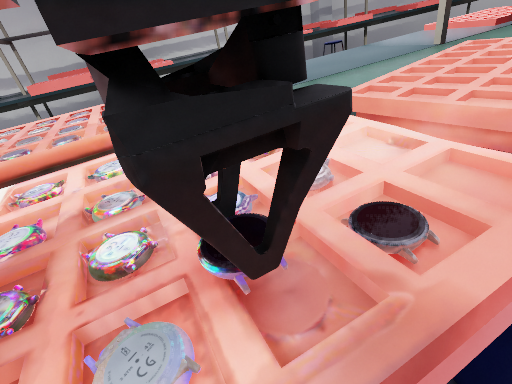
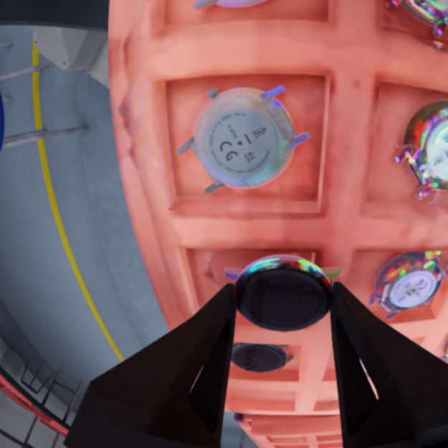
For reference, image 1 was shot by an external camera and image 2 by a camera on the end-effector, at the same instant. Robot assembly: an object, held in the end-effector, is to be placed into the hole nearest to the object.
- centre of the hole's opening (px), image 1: [292, 276]
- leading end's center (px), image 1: [242, 252]
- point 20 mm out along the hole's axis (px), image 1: [288, 247]
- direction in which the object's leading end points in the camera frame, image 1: [0.19, 0.83, 0.52]
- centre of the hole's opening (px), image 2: [245, 293]
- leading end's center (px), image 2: [283, 286]
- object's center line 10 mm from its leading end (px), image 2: [282, 301]
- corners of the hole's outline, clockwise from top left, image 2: [173, 246], [315, 251], [307, 328], [194, 320]
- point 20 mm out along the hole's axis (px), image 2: [240, 322]
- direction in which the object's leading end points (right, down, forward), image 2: [0.02, -0.46, 0.89]
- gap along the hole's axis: 10.9 mm
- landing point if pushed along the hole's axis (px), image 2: [284, 270]
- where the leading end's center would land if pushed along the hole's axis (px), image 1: [246, 267]

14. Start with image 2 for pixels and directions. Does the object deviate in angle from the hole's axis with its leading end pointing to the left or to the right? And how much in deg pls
0.2° right

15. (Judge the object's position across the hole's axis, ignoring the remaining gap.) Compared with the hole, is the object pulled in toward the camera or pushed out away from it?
Pulled in

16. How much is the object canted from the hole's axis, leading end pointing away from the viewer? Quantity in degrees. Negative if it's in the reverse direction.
0.9

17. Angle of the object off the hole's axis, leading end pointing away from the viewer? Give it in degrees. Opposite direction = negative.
0.9

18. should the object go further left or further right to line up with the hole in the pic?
further left

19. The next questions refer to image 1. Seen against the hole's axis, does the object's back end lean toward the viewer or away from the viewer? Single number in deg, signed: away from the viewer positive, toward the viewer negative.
-0.4

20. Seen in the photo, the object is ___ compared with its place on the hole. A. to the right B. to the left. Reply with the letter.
B

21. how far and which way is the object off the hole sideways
22.4 mm left
